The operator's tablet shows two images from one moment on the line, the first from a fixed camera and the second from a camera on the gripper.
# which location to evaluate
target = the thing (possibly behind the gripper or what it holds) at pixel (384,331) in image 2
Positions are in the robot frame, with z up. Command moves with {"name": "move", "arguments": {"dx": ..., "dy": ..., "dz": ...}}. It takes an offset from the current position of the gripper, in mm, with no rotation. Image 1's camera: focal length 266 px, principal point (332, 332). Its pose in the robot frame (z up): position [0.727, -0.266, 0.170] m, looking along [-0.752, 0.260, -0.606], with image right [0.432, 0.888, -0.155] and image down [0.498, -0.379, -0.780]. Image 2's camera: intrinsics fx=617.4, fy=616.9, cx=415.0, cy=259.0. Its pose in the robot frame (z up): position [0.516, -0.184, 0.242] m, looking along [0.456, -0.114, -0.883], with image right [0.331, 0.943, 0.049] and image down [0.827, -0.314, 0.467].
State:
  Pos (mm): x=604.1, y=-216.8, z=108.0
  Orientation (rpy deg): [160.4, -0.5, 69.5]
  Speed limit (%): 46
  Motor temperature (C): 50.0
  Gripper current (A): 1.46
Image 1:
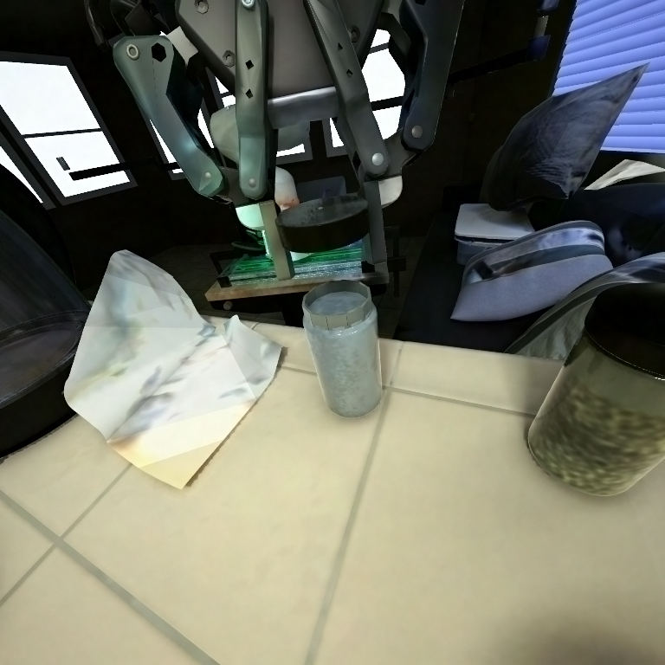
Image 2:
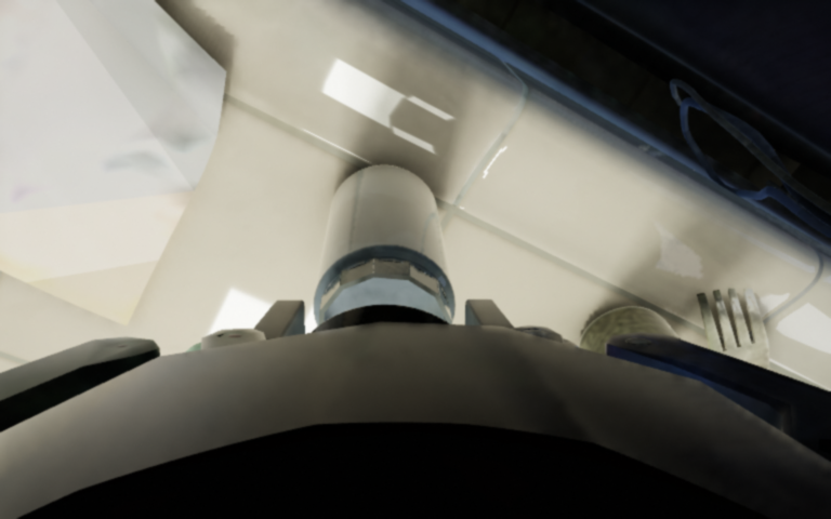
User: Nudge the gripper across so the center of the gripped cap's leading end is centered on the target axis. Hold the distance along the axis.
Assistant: {"name": "move", "arguments": {"dx": 6.7, "dy": -2.4, "dz": 0.0}}
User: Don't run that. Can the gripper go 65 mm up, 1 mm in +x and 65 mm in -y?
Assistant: {"name": "move", "arguments": {"dx": 1.0, "dy": -65.0, "dz": 65.0}}
